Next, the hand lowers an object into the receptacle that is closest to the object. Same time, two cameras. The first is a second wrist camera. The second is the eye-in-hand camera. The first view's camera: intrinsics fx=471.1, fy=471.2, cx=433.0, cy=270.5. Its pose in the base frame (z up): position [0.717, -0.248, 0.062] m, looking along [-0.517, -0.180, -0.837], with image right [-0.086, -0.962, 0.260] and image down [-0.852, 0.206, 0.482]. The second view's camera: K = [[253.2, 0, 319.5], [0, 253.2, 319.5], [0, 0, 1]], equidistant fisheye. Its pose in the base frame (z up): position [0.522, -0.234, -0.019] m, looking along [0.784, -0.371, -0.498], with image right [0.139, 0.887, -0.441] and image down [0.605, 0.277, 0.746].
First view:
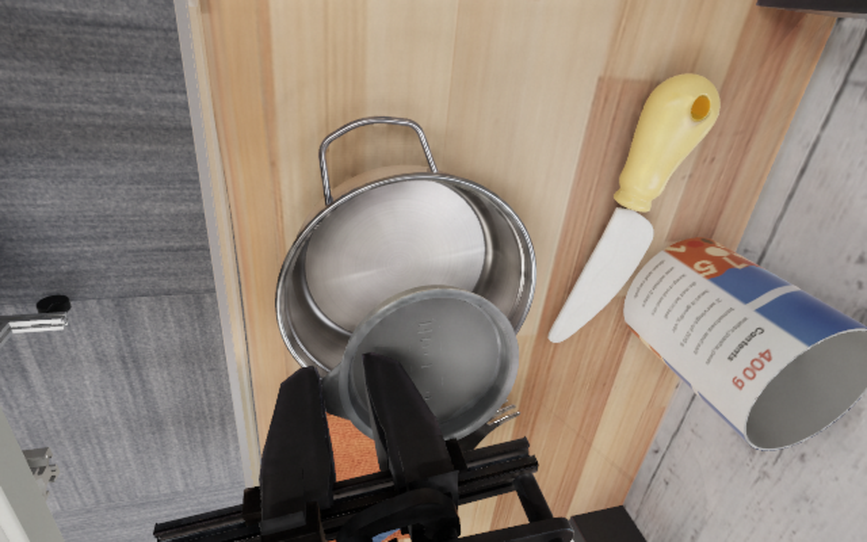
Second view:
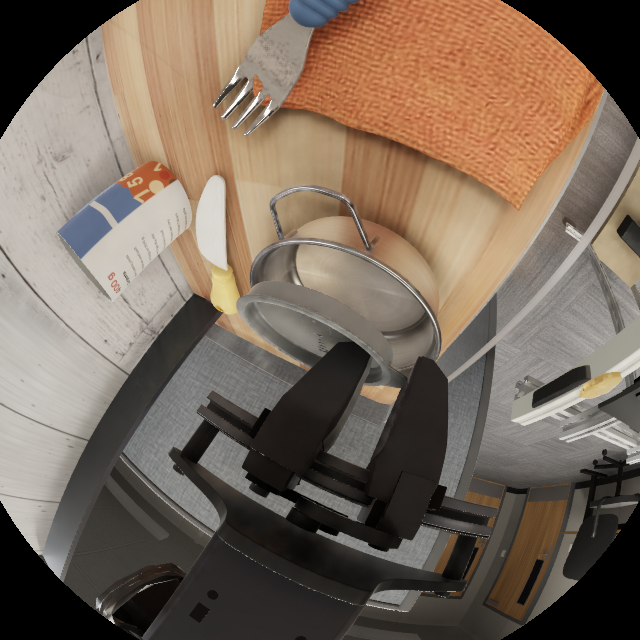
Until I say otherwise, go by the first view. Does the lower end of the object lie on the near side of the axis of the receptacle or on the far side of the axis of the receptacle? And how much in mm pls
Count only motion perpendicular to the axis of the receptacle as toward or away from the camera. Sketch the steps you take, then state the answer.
The first view: leading end at [427, 362], receptacle at [415, 302]
The second view: leading end at [318, 330], receptacle at [335, 327]
Let g be the gap along the axis, d the offset away from the first view's camera, and s the offset to the right in the first view
s ≈ -4.0 mm
In the first view it looks 21.3 mm out along the axis: 0.58 g + 0.81 d + 0.02 s = 21.3
In the second view it looks 4.3 mm out along the axis: 0.86 g - 0.42 d + 0.27 s = 4.3
Solving: g = 14.2 mm, d = 16.2 mm
Answer: 16.2 mm to the far side
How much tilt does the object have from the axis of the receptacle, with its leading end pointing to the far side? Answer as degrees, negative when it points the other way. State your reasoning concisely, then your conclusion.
If it were straight, the object would be seen about 43° from end-on
It's seen about 35° from end-on
Its rear end leans 43 - 35 = 8° to the near side, so its leading end points to the far side
Answer: 8
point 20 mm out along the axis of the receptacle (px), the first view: [429, 335]
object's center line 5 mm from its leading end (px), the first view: [430, 369]
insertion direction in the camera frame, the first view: [-0.26, -0.48, 0.84]
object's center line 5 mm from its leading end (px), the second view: [313, 341]
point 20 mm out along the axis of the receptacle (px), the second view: [316, 362]
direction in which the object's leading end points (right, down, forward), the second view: [0.43, -0.82, 0.38]
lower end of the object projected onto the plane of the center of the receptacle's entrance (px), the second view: [333, 304]
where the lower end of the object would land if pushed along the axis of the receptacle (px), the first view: [418, 338]
